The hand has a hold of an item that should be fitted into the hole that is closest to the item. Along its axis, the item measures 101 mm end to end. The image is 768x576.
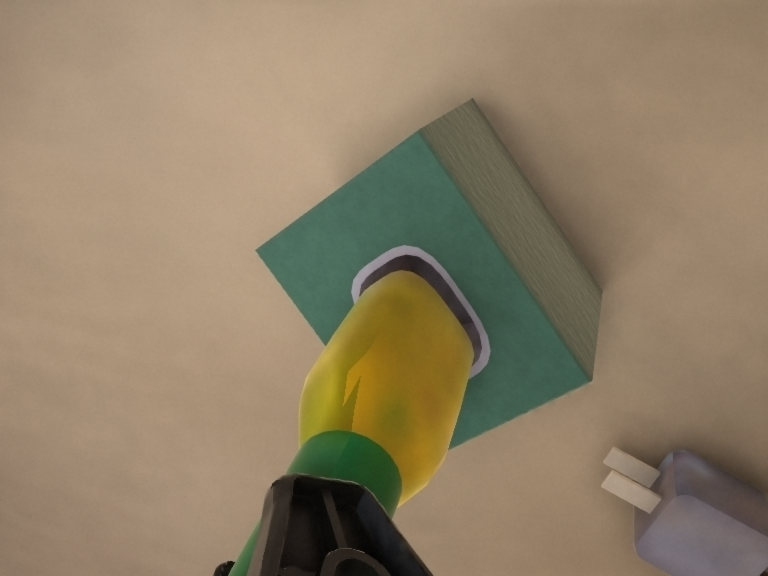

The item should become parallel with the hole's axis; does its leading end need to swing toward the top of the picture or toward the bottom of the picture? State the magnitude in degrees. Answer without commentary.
Down, 2 deg
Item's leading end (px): (417, 327)
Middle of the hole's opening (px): (419, 321)
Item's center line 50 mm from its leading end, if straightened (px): (338, 443)
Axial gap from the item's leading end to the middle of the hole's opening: 0.0043 m
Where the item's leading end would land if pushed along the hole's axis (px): (422, 320)
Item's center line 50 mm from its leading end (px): (358, 456)
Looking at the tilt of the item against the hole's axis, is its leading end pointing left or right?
Left
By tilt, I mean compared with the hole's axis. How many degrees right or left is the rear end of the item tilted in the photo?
4° right.
